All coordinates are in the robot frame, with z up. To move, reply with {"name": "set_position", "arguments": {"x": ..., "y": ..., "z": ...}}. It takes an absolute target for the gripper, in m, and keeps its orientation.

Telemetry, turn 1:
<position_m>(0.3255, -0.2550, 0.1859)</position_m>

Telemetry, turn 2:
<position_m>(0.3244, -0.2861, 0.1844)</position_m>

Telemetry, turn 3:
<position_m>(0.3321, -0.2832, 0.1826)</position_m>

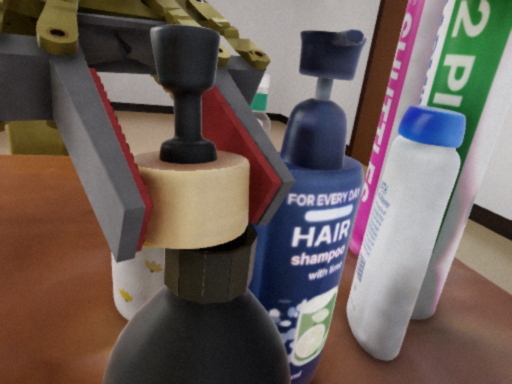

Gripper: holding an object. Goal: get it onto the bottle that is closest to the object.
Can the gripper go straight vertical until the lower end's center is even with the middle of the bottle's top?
{"name": "set_position", "arguments": {"x": 0.3321, "y": -0.2832, "z": 0.1792}}

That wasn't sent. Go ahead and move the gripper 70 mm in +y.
{"name": "set_position", "arguments": {"x": 0.3321, "y": -0.2132, "z": 0.1826}}
